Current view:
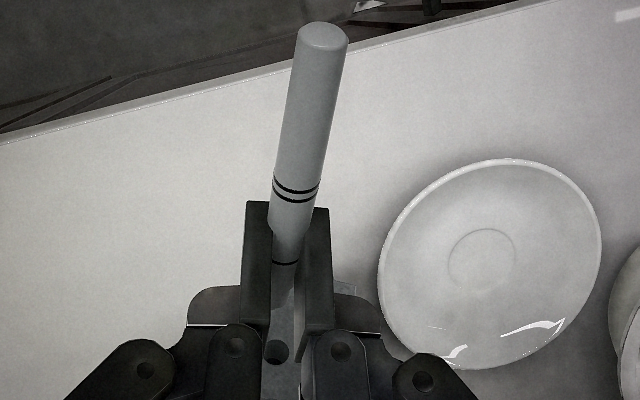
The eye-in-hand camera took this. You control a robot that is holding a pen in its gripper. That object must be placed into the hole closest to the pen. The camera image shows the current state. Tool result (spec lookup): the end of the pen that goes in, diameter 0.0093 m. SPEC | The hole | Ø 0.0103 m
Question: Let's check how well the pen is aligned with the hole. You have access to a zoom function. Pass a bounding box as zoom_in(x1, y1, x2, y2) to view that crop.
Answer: zoom_in(150, 220, 330, 400)
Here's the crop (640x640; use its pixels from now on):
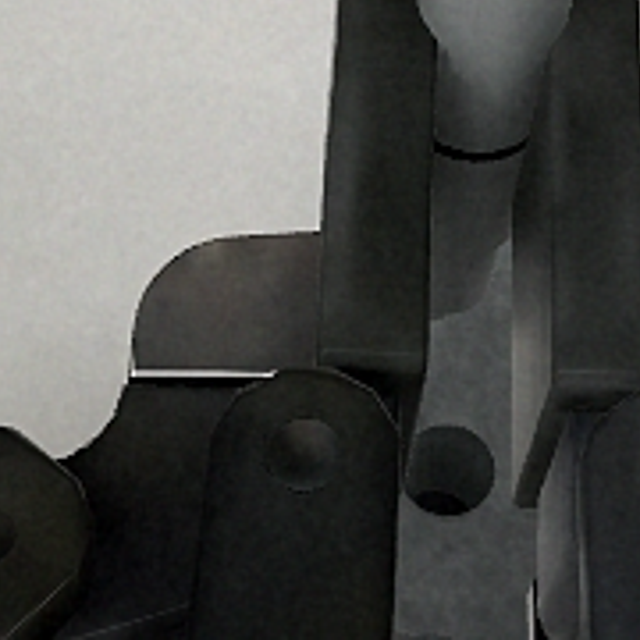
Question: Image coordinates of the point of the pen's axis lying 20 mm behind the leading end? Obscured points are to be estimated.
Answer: [454, 191]
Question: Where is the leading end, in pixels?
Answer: [433, 314]
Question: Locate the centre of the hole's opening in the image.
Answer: [447, 469]
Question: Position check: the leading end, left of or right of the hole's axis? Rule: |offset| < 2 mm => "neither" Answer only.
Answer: left
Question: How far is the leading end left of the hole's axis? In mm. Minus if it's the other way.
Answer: +4.3
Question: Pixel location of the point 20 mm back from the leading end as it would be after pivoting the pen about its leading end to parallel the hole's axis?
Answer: [454, 199]
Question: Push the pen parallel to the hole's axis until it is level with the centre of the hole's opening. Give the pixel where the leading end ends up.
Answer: [406, 466]
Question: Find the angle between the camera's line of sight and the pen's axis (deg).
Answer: 31 deg
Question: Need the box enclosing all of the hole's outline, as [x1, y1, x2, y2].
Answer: [398, 425, 495, 515]
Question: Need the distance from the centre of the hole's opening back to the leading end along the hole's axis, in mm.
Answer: 33.3 mm
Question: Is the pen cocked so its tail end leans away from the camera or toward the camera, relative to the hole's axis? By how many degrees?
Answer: away, 2 deg
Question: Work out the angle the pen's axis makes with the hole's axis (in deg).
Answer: 2 deg
